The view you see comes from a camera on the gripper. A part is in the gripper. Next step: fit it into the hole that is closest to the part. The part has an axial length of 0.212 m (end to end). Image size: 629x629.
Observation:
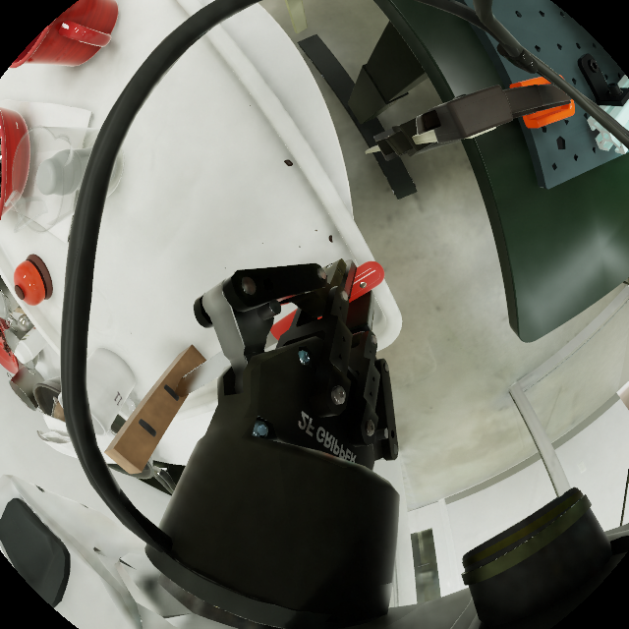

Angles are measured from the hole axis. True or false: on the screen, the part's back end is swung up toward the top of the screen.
True

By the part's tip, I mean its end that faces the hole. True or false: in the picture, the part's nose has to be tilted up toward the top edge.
True

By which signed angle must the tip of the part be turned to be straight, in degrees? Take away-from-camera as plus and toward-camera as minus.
+4.4°

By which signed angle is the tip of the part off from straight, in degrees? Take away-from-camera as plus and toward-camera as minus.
-4.4°

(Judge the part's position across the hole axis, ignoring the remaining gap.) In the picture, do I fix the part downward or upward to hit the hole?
Fix it upward in the picture.

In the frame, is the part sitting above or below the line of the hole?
Below

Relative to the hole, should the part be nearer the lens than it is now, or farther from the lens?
Nearer

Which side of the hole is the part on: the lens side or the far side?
the far side
